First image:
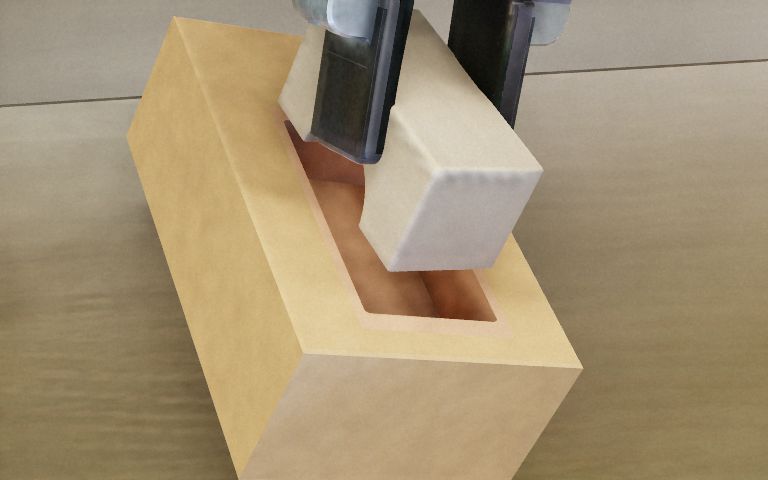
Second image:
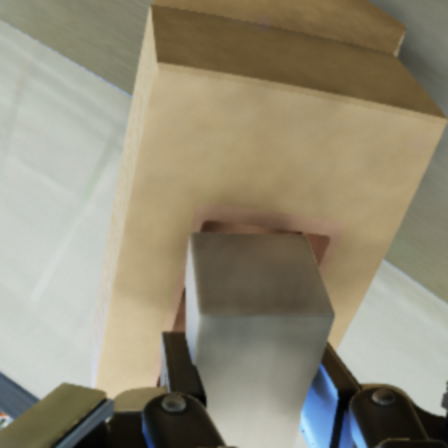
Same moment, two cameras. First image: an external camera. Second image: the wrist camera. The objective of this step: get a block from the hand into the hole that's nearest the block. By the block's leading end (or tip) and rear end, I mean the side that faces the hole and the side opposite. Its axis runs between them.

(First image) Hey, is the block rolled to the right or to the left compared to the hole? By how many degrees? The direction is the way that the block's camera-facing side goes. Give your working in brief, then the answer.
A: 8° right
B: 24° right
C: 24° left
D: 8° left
Across its leading end, its midline runs from (328, 183) to (432, 183)
Matched to the hole, that would run from (325, 178) to (435, 189)
So it's rolled about 8° to the right
=> A
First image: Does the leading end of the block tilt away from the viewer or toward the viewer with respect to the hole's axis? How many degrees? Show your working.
If it were straight, the block would be seen about 57° from end-on
It's seen about 58° from end-on
Its rear end leans 58 - 57 = 1° away from the viewer, so its leading end points toward the viewer
=> 1° toward
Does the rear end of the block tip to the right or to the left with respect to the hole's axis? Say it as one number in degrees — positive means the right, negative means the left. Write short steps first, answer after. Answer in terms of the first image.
Leading end at (381, 183)
20 mm back along its center line: (413, 115)
If it were straight, that would be at (415, 117)
The difference has a component of 2.6 px to the left
At about 4.45 px/mm, that's 2.6 / 4.45 = 0.6 mm
Its rear end leans asin(0.6 / 20) = 2° that way, so its leading end points to the right
=> -2
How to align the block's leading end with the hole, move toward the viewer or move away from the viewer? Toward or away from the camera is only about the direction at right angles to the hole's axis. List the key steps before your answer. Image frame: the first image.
The first image: leading end at (381, 183), hole at (386, 217)
The second image: leading end at (233, 324), hole at (236, 320)
Let g be the gap along the axis, d the offset away from the first image's camera, and s the offset to the right in the first image
s ≈ -4.7 mm
In the first image it looks 6.3 mm out along the axis: 0.83 g + 0.56 d = 6.3
In the second image it looks 1.0 mm out along the axis: 0.72 g - 0.37 d + 0.58 s = 1.0
Solving: g = 6.2 mm, d = 2.0 mm
=> Toward
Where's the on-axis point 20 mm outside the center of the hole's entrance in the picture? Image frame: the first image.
(420, 152)
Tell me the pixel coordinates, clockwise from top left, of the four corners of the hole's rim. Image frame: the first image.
(282, 119), (405, 134), (498, 322), (365, 313)
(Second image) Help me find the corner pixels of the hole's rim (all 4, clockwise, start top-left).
(203, 219), (332, 236), (259, 396), (154, 389)
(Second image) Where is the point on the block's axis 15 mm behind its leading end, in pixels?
(241, 365)
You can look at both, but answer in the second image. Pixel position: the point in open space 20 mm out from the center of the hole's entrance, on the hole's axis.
(245, 375)
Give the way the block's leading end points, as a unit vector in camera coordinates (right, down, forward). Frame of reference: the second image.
[-0.05, -0.62, 0.78]
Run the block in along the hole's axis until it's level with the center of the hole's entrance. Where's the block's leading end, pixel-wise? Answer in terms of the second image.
(231, 308)
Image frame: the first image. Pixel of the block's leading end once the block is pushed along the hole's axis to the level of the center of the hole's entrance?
(371, 203)
